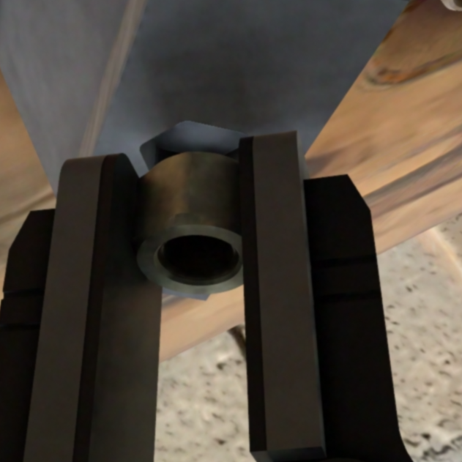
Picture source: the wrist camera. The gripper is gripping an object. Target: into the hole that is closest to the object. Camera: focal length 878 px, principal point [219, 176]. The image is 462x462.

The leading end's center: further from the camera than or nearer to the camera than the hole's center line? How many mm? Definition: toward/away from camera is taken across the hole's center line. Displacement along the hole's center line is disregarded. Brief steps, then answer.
Leading end at [201, 189], hole at [199, 159]
Gap along the axis ≈ 11.0 mm
Pushed straight in, it lands at [204, 122]
Its miss has a component of 37.1 px nearer to the camera
Scale that way ≈ 4.43 px/mm
Offset = 37.1 / 4.43 = 8.4 mm
So: nearer, 8.4 mm
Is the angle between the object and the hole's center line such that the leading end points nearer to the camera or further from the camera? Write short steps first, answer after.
If it were straight, the object would be seen about 55° from end-on
It's seen about 51° from end-on
Its tail end leans 55 - 51 = 4° nearer to the camera, so its leading end points further from the camera
So: further
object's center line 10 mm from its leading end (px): [198, 254]
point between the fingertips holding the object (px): [196, 231]
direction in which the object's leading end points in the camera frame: [0.03, -0.76, 0.64]
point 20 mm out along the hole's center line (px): [194, 283]
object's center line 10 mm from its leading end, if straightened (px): [199, 258]
